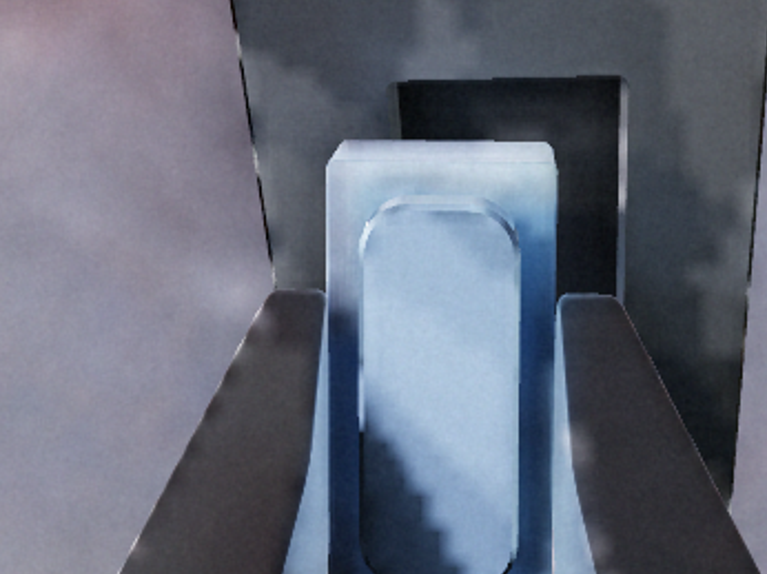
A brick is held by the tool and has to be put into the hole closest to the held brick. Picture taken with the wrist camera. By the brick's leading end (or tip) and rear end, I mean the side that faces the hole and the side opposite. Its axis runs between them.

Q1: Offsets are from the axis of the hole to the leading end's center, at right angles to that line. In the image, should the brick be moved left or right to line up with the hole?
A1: Right
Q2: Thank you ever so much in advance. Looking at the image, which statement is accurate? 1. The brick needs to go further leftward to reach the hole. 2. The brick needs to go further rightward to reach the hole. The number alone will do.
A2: 2
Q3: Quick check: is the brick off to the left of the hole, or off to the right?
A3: It's off to the left.
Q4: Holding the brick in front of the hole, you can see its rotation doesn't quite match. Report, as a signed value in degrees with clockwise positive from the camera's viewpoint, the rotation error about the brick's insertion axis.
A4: +2.2 degrees
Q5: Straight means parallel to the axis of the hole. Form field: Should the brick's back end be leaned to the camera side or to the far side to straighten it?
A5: The back end should be leaned 28.6° to the far side.
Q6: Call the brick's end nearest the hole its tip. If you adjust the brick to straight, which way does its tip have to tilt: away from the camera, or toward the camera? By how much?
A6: Toward the camera, 28.6 degrees
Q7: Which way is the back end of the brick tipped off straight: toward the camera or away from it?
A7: The back end is tipped toward the camera.
